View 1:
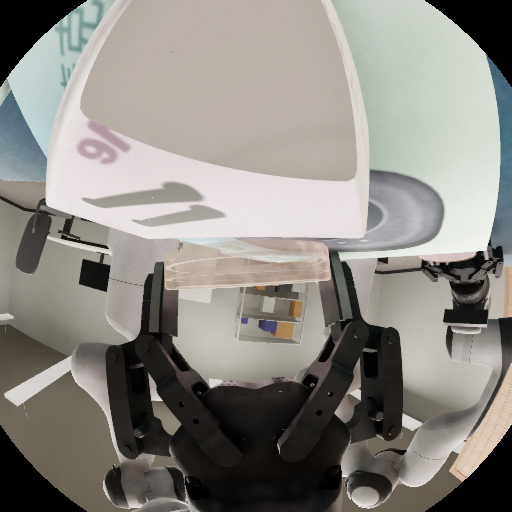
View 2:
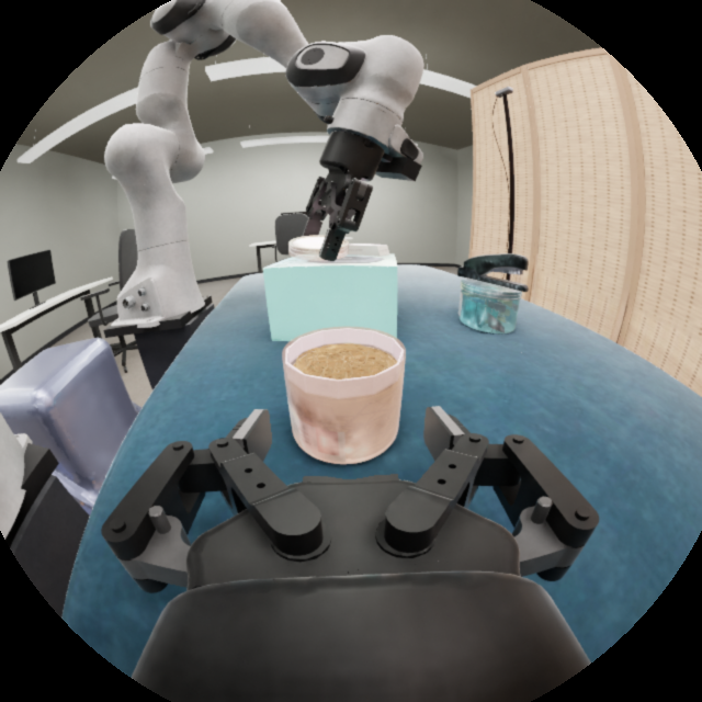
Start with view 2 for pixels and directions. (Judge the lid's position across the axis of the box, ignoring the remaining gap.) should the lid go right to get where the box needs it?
yes
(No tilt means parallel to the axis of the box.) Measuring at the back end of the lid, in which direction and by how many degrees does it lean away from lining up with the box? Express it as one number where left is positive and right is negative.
-3.3°
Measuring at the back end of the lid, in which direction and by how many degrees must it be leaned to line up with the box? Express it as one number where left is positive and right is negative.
+3.3°
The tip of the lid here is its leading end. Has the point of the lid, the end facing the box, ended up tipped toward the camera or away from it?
Away from it
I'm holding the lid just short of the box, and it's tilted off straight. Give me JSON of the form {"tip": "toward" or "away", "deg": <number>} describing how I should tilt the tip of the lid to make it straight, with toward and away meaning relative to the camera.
{"tip": "toward", "deg": 11.4}
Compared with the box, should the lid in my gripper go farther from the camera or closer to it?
It should go farther from the camera.
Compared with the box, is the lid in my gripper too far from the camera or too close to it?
It's too close to the camera.
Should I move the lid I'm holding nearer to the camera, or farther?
I should move it farther.
